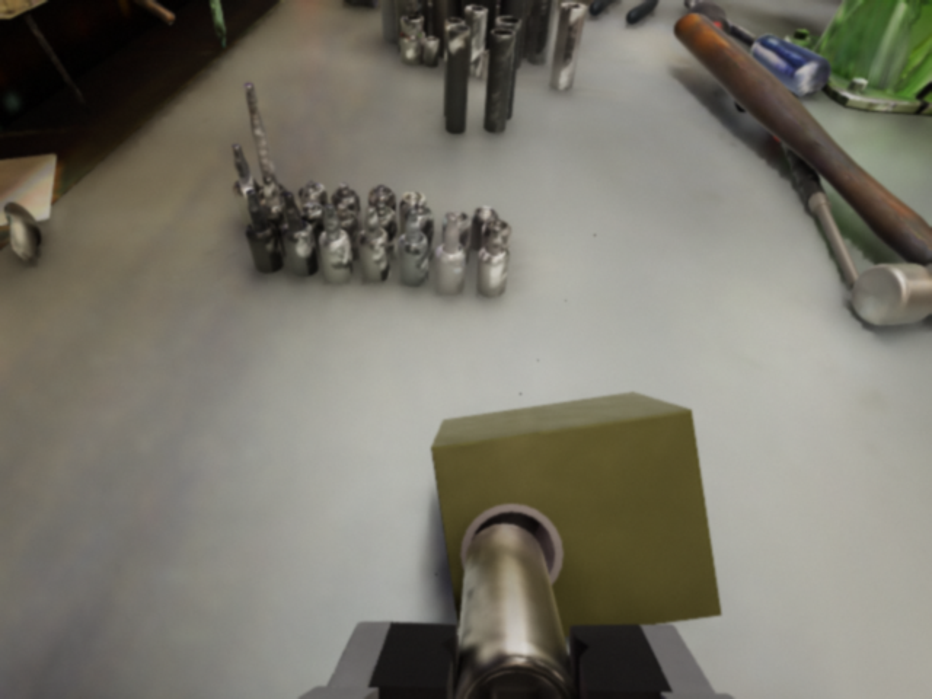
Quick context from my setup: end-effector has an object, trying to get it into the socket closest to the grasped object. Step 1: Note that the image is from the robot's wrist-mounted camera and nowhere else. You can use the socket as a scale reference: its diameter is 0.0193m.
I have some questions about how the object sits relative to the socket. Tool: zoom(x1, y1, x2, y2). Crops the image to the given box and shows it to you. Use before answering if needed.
zoom(360, 409, 650, 699)
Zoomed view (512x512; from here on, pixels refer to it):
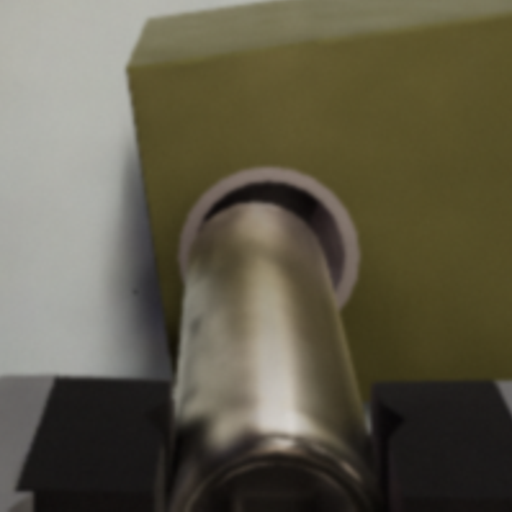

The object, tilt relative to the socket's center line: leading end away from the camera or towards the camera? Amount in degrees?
1° towards

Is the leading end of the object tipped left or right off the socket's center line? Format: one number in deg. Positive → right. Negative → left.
1

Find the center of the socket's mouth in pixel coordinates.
[268, 255]

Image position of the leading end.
[255, 266]

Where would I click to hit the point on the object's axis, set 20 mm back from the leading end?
[261, 347]

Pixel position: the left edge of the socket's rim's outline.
[193, 266]

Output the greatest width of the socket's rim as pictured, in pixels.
153

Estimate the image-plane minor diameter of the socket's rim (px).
148

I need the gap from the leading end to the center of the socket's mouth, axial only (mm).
1.8

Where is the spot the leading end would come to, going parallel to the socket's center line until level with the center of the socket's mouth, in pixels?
[255, 260]

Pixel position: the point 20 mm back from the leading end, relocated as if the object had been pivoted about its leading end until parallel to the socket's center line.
[265, 342]

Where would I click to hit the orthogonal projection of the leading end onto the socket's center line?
[269, 261]
